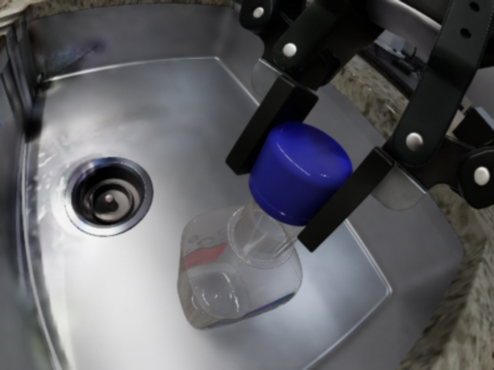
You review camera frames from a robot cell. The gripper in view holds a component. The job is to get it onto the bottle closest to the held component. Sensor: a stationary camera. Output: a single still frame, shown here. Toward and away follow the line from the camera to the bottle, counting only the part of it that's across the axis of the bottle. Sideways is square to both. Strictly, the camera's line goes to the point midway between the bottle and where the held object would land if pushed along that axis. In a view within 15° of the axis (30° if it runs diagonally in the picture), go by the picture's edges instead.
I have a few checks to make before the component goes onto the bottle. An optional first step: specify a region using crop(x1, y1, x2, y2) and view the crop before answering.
crop(230, 120, 370, 260)
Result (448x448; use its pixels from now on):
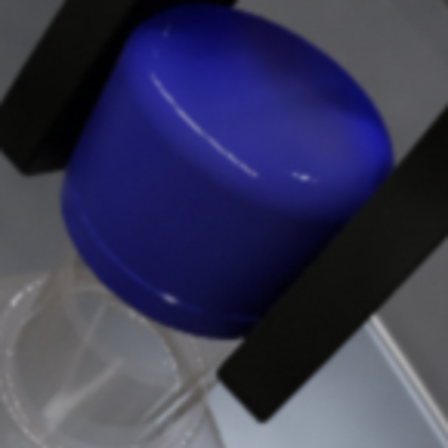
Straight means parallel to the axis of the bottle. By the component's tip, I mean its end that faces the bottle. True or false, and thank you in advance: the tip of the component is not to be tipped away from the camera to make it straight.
False
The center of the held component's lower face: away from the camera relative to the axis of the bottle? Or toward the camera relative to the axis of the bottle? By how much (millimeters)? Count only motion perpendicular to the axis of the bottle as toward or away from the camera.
5 mm away
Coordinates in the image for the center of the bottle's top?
[160, 290]
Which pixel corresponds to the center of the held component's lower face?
[187, 227]
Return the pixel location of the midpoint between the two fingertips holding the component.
[153, 253]
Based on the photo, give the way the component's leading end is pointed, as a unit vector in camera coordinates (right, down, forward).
[-0.30, 0.65, 0.69]
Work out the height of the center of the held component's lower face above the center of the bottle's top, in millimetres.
7
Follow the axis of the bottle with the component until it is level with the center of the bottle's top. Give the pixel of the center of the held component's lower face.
[165, 258]
